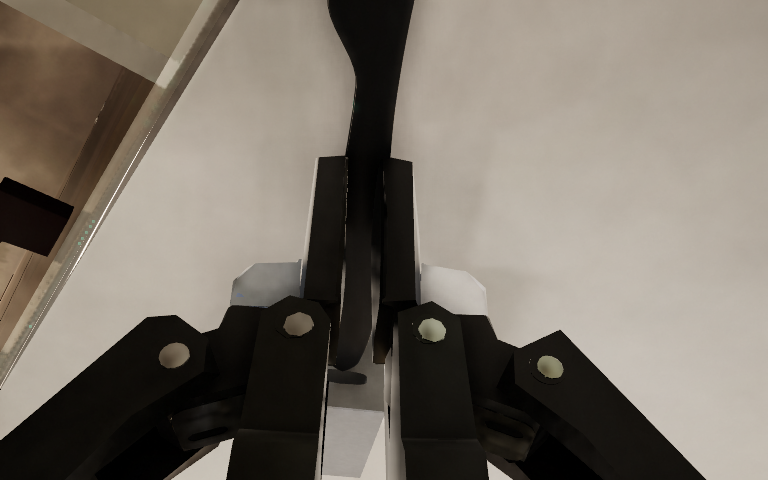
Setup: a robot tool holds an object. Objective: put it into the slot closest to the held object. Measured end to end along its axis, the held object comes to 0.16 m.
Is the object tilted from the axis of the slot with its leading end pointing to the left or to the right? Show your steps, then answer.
Leading end at [342, 367]
50 mm back along its center line: [356, 239]
If it were straight, that would be at [377, 243]
The difference has a component of 22.0 px to the left
At about 4.41 px/mm, that's 22.0 / 4.41 = 5.0 mm
Its tail end leans asin(5.0 / 50) = 6° that way, so its leading end points to the right
=> Right
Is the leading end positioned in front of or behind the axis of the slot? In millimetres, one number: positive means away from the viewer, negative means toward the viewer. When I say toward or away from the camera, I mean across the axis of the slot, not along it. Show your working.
Leading end at [342, 367], slot at [341, 376]
Gap along the axis ≈ 1.7 mm
Pushed straight in, it lands at [341, 370]
Its miss has a component of 5.8 px away from the viewer
Scale that way ≈ 3.04 px/mm
Offset = 5.8 / 3.04 = 1.9 mm
=> 1.9
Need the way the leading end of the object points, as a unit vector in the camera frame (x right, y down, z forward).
[-0.10, 0.70, 0.70]
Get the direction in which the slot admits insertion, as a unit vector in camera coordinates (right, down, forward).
[-0.20, 0.69, 0.70]
